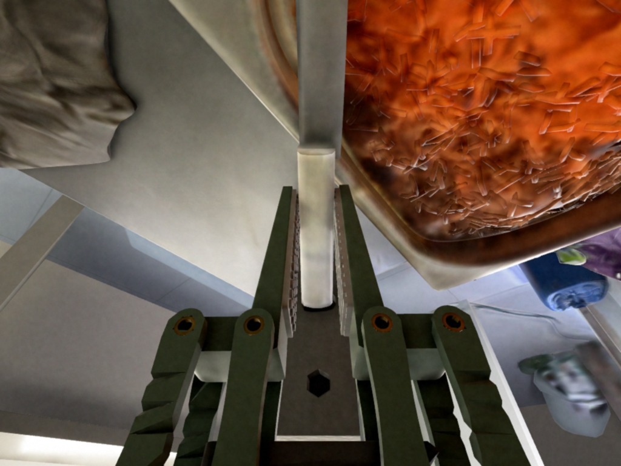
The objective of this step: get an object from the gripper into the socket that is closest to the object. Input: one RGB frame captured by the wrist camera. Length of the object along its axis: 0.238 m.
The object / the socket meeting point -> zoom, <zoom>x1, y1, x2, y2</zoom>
<zoom>250, 190, 410, 350</zoom>
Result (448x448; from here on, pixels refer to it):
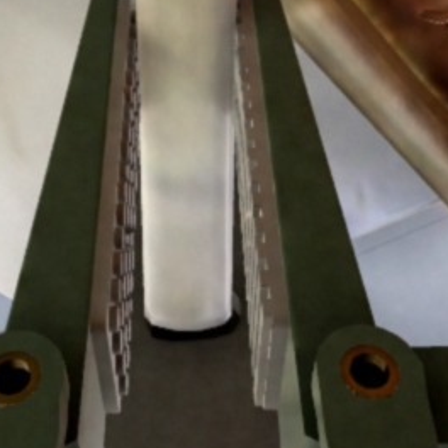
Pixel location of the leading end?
x=187, y=318
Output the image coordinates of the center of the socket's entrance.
x=192, y=312
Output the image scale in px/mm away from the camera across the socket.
3.2
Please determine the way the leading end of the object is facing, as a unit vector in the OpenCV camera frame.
[0.02, 0.74, 0.67]
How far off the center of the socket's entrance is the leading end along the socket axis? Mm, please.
11 mm
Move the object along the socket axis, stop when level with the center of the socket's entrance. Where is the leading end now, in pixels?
x=192, y=339
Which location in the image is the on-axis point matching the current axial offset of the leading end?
x=187, y=291
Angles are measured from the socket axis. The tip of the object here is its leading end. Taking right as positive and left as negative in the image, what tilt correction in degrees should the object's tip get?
7.3°
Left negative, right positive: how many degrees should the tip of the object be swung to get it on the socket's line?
7.3°
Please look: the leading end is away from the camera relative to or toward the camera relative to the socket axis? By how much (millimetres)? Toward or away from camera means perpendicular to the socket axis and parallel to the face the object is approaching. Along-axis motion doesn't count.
8 mm toward
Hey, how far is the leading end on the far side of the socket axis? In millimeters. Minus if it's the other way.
-8
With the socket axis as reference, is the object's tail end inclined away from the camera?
Yes
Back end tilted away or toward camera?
away
